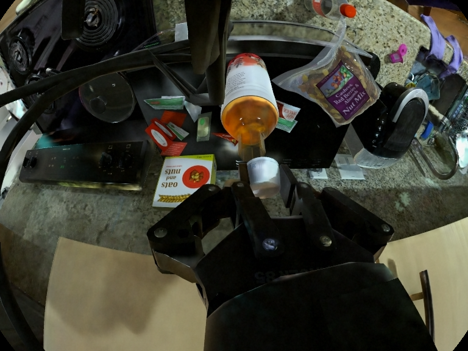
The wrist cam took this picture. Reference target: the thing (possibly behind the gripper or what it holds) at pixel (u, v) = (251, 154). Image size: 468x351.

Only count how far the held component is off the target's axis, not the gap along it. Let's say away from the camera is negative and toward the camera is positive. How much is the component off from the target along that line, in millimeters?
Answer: -4.2 mm
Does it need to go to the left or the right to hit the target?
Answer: left
